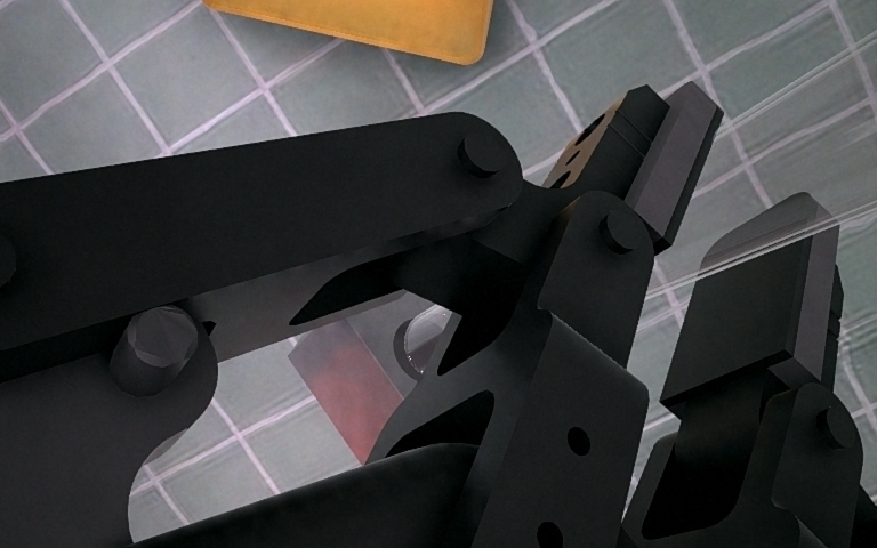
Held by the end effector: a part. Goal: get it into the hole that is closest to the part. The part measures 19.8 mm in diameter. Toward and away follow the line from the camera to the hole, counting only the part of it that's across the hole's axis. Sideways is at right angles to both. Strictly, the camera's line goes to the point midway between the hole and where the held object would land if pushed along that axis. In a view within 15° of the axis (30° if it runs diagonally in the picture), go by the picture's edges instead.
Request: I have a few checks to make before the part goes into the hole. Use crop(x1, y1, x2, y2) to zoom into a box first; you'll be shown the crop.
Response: crop(380, 300, 510, 430)
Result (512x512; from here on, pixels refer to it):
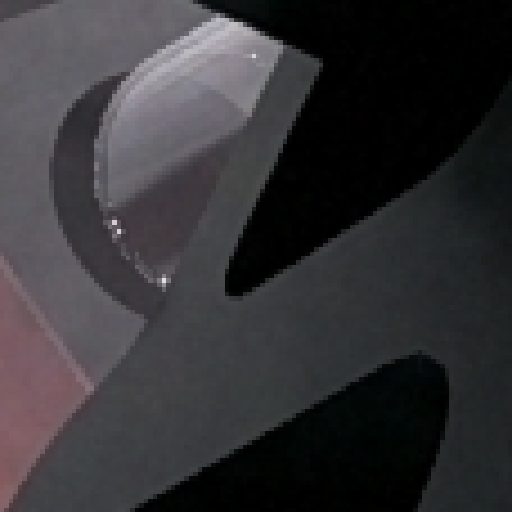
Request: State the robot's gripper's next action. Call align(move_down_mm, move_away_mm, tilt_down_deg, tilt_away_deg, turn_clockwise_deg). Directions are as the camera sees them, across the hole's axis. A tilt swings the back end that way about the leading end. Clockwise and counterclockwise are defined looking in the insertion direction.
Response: align(-0.7, 1.6, -4, 12, 0)
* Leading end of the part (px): (220, 175)
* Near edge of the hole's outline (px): (83, 267)
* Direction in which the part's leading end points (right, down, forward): [-0.39, 0.28, 0.88]
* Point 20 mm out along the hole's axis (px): (310, 95)
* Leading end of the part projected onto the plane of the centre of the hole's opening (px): (166, 215)
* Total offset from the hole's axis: 2 mm
